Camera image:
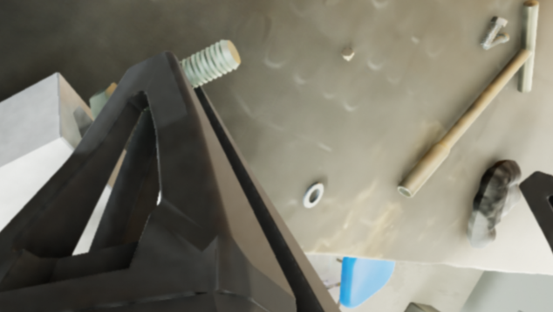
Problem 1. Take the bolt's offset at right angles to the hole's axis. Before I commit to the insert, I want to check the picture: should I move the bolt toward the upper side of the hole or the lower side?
Move it toward the lower side in the picture.

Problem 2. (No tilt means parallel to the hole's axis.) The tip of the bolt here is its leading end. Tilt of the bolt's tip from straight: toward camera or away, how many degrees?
Away, 15°
